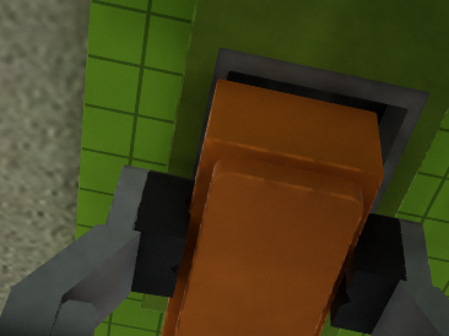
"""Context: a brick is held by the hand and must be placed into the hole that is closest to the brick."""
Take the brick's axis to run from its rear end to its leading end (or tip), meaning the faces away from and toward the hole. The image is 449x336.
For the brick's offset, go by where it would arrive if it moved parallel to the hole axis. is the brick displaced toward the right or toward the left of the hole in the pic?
toward the left
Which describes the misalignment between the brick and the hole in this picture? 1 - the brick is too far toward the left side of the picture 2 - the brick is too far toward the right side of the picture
1
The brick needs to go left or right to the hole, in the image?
Right
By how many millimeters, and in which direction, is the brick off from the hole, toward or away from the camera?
2 mm toward the camera
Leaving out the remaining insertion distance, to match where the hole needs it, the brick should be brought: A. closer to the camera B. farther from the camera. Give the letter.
B
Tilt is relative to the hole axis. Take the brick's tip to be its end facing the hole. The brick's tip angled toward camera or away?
away
